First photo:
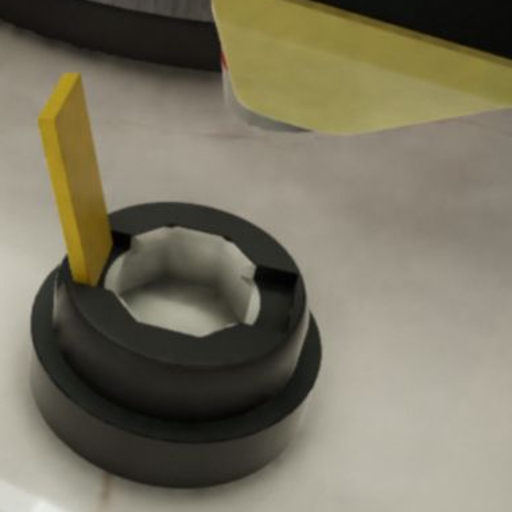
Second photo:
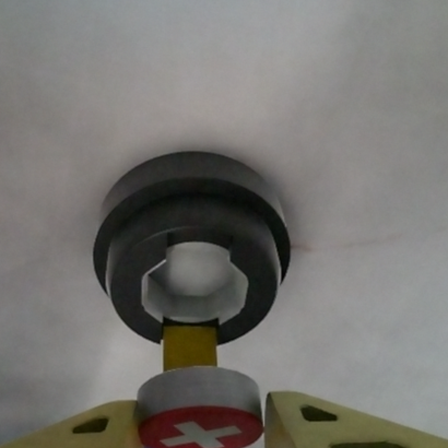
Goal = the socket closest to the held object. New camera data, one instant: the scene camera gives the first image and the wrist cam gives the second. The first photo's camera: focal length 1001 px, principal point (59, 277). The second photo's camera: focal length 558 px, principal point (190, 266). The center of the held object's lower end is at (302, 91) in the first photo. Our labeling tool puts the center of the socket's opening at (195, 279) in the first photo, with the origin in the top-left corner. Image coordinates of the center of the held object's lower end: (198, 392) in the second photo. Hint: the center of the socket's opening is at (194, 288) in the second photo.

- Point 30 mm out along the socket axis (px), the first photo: (224, 134)
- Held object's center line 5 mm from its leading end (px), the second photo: (199, 419)
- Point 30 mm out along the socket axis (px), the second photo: (201, 387)
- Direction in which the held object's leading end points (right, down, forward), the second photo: [-0.04, -0.80, 0.59]
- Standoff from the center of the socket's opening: 38.6 mm
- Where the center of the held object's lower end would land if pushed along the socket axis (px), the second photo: (190, 257)
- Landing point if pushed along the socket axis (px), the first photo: (253, 285)
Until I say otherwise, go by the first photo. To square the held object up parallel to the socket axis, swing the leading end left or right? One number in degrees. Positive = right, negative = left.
-13
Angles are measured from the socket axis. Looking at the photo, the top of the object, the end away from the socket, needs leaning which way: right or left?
right
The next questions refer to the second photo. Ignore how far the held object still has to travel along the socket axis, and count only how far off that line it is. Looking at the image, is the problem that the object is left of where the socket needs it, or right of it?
It's left of it.
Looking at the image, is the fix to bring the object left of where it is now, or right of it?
The fix is to bring it right.
